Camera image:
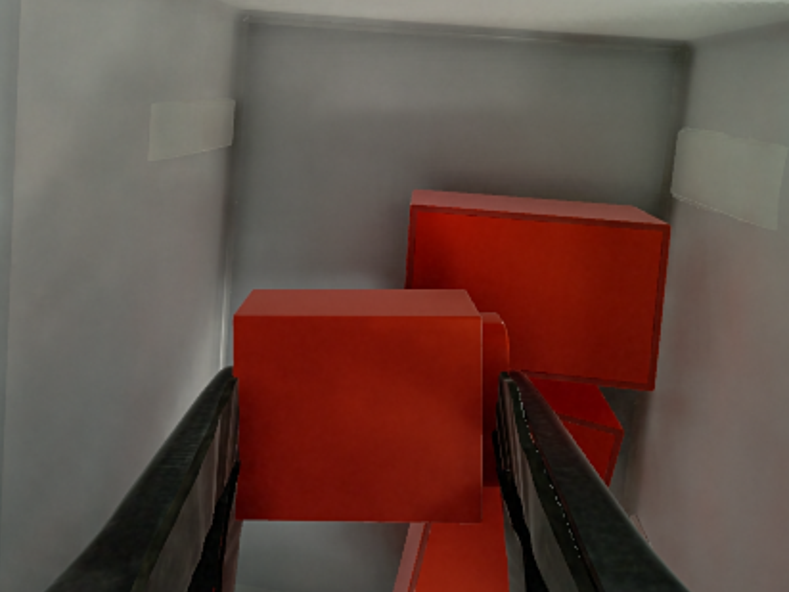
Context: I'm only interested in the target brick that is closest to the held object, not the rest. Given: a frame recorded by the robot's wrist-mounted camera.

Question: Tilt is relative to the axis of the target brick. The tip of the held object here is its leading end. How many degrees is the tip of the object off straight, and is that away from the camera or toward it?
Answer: 3°, away from the camera
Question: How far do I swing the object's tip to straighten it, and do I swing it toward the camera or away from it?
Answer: 3°, toward the camera
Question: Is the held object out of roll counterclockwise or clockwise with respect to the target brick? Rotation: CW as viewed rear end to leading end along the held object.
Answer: Counterclockwise
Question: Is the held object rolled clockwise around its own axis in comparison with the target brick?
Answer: No
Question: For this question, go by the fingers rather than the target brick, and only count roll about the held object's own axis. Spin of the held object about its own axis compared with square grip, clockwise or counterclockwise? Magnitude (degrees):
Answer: 1 degree clockwise
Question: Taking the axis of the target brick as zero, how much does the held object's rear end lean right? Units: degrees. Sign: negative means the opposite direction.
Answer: 5
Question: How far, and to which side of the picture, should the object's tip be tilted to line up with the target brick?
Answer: 5° to the right
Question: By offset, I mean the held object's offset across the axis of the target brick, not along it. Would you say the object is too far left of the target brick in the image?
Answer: Yes
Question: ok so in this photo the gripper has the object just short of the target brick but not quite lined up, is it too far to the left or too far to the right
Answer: too far to the left
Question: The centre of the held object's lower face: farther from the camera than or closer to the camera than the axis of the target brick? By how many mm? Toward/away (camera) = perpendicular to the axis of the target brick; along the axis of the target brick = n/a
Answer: 9.1 mm farther
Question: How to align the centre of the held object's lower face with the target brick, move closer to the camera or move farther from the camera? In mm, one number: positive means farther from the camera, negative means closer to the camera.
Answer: -9.1
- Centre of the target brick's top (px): (531, 296)
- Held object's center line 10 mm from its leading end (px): (358, 402)
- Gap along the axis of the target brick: 10.3 mm
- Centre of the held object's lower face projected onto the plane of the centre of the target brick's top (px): (365, 351)
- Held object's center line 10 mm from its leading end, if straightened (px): (352, 405)
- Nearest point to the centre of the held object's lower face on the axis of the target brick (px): (541, 317)
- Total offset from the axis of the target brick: 33.9 mm
